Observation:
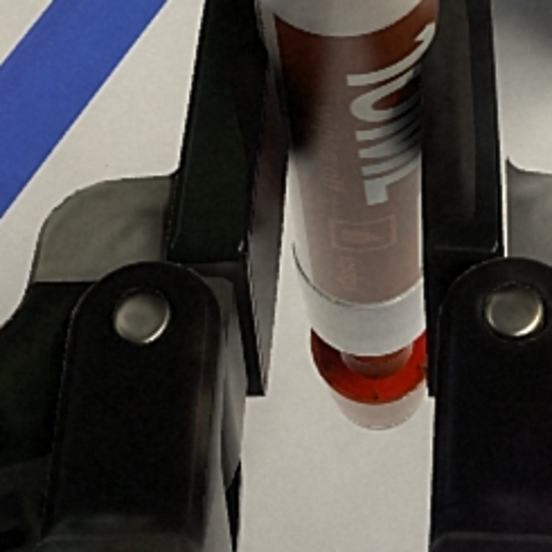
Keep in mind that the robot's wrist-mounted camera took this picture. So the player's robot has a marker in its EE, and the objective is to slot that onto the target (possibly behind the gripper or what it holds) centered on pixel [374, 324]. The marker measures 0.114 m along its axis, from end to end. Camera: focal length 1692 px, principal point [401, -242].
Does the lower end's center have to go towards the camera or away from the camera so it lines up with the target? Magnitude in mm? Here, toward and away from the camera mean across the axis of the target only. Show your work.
Lower end at [370, 287], target at [374, 324]
Gap along the axis ≈ 24.3 mm
Pushed straight on, it lands at [374, 345]
Its miss has a component of 20.9 px towards the camera
Scale that way ≈ 7.16 px/mm
Offset = 20.9 / 7.16 = 2.9 mm
So: away, 2.9 mm
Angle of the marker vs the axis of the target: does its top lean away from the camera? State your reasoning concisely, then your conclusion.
If it were straight, the marker would be seen about 19° from end-on
It's seen about 21° from end-on
Its top leans 21 - 19 = 2° away from the camera, so its lower end points towards the camera
So: yes
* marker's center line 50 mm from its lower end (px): [355, 108]
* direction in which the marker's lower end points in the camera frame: [0.02, 0.62, 0.78]
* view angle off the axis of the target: 18°
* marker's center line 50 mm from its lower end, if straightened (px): [357, 128]
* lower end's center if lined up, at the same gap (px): [369, 265]
